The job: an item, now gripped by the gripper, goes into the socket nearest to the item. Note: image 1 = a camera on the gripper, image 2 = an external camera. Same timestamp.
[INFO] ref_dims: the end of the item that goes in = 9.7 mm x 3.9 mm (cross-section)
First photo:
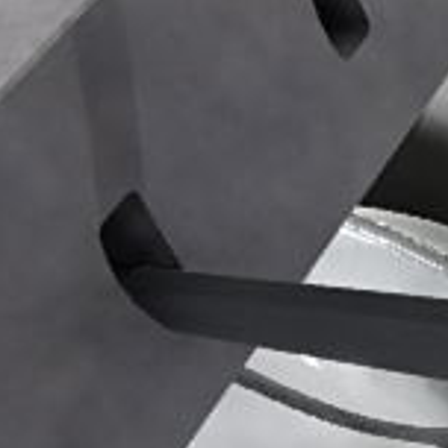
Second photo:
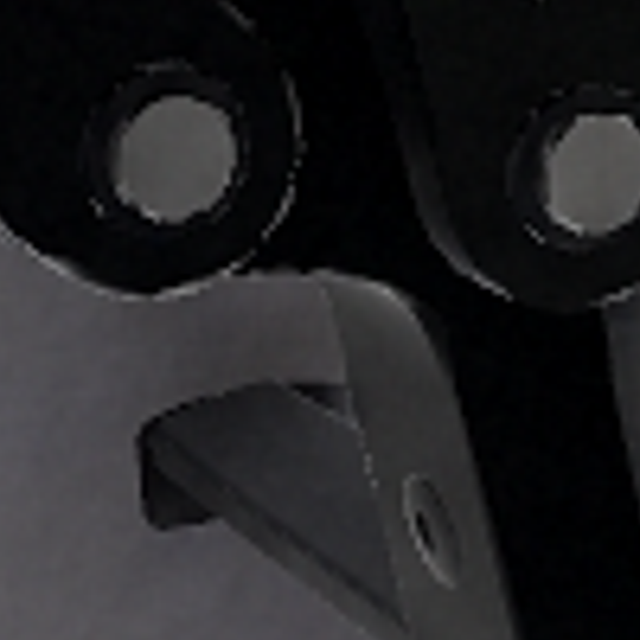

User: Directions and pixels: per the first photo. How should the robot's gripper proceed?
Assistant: Swing the item's tail end 10 deg farther from the camera, pivoting on its leading end. Turn it 9 deg clockwise, as seen from its tail end. Shift the item 4.5 mm up in the image. Then slide it straight in.
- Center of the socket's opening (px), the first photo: [139, 256]
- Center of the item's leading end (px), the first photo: [148, 299]
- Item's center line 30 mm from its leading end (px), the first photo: [334, 327]
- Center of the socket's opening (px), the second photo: [252, 450]
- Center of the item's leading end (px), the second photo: [210, 418]
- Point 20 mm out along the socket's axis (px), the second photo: [341, 579]
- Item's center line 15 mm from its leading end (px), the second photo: [307, 484]
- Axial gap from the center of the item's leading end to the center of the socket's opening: 2.3 mm
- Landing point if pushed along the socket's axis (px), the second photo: [201, 404]
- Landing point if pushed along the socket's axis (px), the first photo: [132, 296]

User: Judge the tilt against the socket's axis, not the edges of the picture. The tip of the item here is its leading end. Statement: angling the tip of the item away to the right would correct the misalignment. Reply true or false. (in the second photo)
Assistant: true

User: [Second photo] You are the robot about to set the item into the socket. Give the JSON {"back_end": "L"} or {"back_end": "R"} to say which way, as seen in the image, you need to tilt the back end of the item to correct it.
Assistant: {"back_end": "L"}

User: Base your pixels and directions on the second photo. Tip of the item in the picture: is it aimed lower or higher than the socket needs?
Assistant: lower

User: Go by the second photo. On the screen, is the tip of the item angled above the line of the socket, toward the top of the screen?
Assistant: No
